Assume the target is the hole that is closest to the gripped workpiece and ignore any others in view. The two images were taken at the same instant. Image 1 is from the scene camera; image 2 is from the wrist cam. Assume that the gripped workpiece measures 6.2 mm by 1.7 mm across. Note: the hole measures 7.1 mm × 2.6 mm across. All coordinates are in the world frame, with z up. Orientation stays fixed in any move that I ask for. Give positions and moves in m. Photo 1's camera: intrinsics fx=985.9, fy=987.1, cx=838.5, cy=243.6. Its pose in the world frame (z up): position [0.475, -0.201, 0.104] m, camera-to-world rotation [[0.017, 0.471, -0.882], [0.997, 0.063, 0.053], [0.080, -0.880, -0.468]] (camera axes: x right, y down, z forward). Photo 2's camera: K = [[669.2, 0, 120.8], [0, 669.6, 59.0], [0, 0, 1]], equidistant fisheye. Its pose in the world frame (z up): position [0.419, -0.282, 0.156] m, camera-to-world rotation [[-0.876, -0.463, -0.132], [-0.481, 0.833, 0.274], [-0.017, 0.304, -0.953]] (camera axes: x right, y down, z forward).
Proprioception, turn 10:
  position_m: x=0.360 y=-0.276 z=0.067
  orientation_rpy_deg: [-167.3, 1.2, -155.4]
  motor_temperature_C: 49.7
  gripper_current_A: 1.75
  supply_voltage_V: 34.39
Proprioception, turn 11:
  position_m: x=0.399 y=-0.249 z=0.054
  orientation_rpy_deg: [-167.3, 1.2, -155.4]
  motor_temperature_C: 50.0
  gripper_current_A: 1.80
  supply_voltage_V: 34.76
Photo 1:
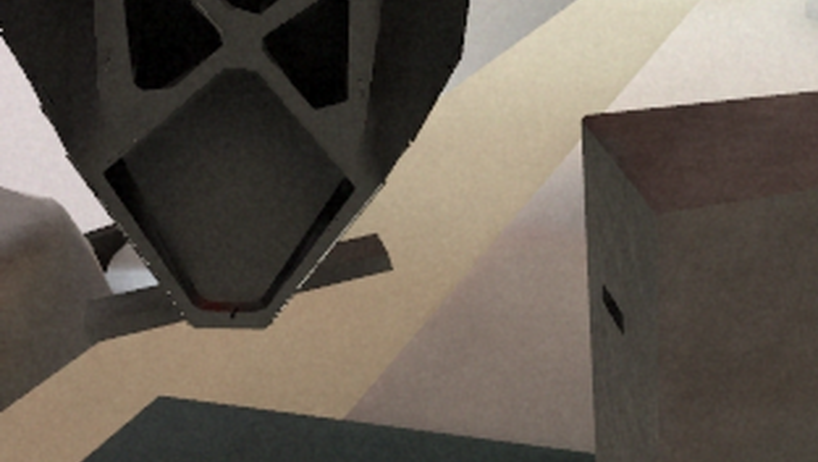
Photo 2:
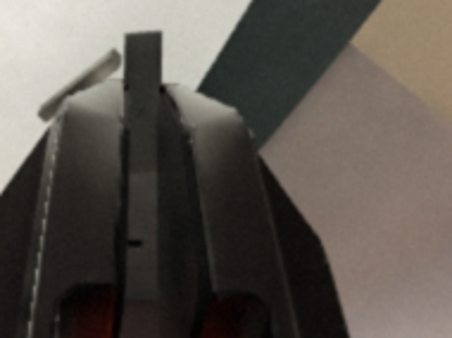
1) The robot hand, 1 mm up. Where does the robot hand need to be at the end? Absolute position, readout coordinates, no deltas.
x=0.399 y=-0.249 z=0.055
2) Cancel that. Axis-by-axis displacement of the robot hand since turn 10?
x=0.039 y=0.027 z=-0.013
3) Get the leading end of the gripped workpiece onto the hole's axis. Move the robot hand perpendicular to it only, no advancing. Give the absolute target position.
x=0.401 y=-0.248 z=0.045
